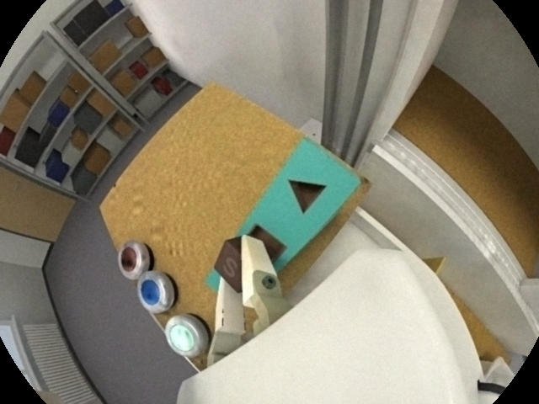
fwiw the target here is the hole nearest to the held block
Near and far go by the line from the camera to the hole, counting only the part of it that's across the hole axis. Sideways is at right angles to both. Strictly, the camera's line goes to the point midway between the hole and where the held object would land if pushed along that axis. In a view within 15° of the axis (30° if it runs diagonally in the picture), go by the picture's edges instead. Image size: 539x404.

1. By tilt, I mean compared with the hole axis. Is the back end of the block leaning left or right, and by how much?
Left, 19°
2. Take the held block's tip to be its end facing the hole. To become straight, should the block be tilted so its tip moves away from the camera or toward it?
It should be tilted so its tip moves toward the camera.
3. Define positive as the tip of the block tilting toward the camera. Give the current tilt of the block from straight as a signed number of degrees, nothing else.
-6
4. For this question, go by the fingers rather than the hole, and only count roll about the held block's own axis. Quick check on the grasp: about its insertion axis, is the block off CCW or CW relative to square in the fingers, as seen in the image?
CCW
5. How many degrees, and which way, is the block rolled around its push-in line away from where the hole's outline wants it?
10° counterclockwise.
